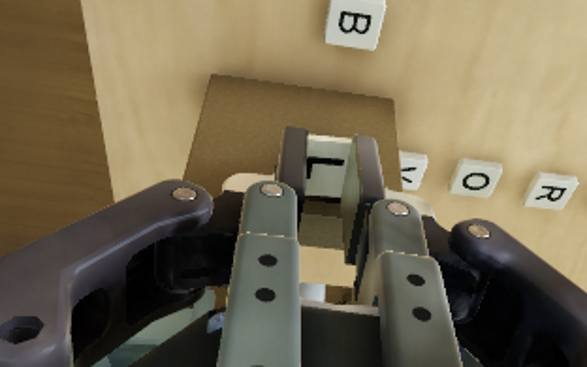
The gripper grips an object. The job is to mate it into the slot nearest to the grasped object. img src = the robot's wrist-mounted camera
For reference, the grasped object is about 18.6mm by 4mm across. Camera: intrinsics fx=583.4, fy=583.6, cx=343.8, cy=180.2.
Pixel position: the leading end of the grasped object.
(318, 193)
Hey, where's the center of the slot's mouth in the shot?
(333, 192)
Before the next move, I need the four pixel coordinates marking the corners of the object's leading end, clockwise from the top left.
(287, 188), (345, 192), (348, 198), (289, 194)
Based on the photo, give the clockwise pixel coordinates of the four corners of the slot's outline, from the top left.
(296, 177), (369, 186), (370, 207), (294, 198)
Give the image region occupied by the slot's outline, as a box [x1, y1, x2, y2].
[294, 177, 370, 207]
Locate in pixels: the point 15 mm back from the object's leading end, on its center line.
(326, 149)
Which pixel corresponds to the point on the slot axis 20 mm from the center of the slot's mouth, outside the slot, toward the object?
(343, 146)
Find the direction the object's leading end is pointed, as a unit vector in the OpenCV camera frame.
[-0.18, 0.89, 0.42]
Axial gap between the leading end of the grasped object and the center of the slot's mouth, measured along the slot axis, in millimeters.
2 mm
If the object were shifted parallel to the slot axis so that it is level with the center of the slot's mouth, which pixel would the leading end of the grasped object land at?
(317, 197)
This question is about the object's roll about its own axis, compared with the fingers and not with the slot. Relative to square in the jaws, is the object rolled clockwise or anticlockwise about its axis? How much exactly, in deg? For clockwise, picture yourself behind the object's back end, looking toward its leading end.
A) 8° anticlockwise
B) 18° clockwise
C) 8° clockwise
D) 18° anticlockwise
A
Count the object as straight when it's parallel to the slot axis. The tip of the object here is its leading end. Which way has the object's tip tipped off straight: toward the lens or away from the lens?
Toward the lens, by 20°.
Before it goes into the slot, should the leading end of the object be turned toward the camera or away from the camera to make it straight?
away
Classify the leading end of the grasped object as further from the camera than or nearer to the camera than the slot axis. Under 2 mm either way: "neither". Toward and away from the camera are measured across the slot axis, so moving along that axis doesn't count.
nearer
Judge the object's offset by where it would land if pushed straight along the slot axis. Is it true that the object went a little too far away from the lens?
No
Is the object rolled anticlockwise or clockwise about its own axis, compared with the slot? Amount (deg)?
anticlockwise, 7°
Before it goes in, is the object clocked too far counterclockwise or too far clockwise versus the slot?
counterclockwise
